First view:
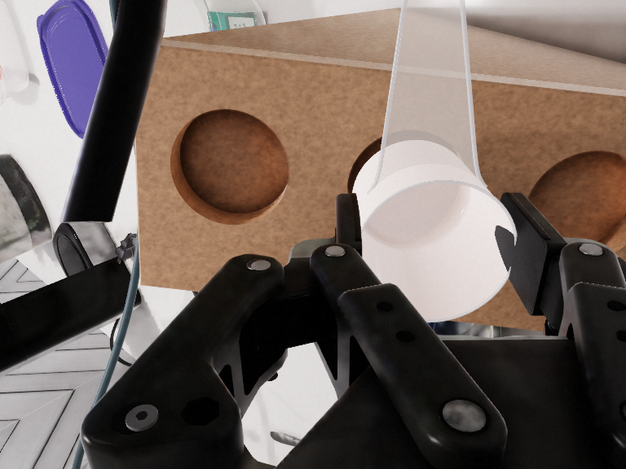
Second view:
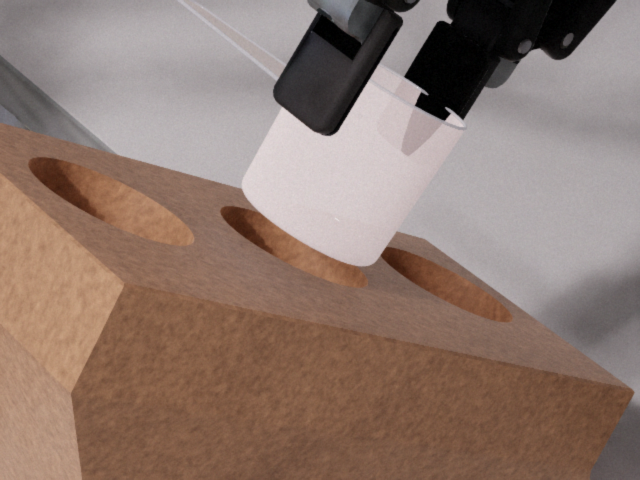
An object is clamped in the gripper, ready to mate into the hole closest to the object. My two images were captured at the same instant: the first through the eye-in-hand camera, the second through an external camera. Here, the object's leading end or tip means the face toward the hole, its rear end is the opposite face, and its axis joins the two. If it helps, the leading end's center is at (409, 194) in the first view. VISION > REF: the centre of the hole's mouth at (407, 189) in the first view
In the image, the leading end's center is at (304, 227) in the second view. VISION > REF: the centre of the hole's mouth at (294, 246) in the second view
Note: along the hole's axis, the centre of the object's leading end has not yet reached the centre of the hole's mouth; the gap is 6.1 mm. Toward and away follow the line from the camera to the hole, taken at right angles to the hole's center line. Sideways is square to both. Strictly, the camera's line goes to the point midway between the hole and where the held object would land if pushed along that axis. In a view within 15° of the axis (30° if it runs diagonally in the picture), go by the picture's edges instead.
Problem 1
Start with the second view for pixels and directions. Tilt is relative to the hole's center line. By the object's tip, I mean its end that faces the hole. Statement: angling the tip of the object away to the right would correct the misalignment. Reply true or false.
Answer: true

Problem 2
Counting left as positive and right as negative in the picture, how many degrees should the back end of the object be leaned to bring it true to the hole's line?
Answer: 4°

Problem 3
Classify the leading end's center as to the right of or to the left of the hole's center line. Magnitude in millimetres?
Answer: right, 0.2 mm

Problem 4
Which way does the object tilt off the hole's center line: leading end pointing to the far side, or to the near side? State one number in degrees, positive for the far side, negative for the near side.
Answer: 0
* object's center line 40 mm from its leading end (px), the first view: (430, 243)
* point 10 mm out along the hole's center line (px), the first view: (410, 198)
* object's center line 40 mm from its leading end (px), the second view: (378, 106)
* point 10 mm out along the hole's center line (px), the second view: (310, 215)
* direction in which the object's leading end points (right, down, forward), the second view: [-0.51, 0.83, 0.20]
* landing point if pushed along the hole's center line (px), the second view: (295, 246)
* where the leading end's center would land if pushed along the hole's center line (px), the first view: (408, 189)

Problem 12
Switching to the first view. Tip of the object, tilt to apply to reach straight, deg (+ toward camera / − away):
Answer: -4°

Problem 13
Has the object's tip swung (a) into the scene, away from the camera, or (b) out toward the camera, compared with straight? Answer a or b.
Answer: b
